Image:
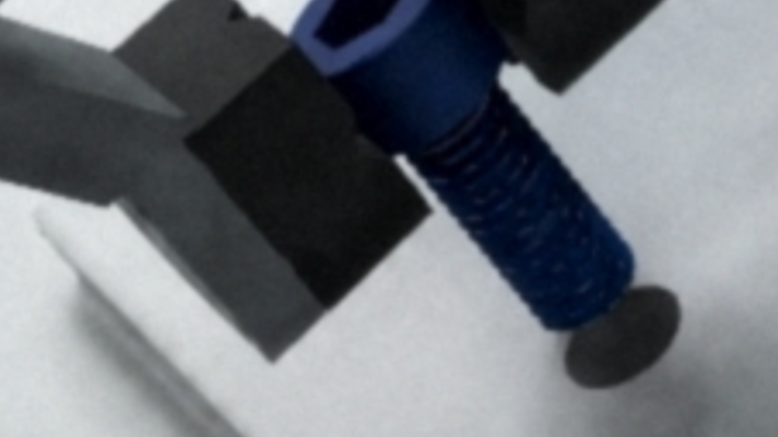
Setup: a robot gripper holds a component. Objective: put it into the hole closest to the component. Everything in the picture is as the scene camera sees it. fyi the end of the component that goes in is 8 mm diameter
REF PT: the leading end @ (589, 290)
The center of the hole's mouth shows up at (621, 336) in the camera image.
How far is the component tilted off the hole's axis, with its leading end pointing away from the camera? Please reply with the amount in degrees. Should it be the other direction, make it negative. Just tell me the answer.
-2.7
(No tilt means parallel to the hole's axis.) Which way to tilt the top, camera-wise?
Toward the camera.
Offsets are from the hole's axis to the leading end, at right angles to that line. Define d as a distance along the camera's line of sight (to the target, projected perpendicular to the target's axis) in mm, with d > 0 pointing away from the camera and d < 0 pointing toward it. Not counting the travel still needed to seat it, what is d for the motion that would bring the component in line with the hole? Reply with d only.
-3.4
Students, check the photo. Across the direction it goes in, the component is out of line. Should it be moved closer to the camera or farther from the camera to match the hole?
Closer
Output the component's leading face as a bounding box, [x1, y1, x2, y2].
[539, 246, 639, 335]
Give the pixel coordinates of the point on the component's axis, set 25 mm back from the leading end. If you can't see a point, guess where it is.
(388, 41)
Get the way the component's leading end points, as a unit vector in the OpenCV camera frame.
[0.58, 0.65, 0.49]
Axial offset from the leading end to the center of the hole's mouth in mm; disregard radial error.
2.2 mm
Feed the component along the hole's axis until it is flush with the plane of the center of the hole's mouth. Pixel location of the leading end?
(605, 311)
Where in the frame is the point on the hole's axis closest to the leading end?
(605, 315)
